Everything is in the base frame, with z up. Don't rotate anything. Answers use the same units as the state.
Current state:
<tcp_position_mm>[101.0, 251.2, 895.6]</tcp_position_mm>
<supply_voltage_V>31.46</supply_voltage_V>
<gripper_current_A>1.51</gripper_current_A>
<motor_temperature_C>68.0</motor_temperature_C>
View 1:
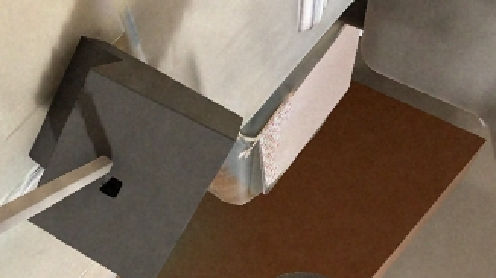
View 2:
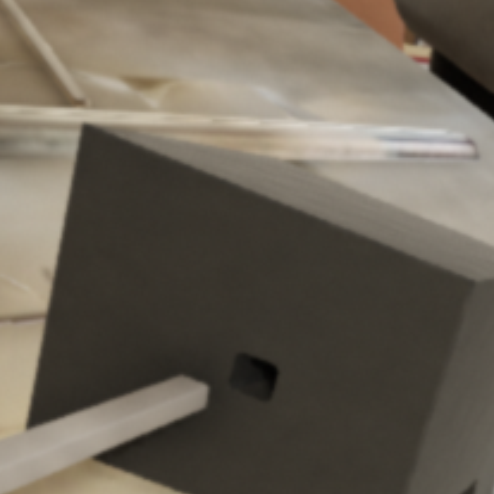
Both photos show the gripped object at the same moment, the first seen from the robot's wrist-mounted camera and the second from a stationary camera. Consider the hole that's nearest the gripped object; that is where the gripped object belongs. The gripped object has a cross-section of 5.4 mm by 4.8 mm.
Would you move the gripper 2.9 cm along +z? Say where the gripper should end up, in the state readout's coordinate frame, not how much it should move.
[101.0, 251.2, 924.6]
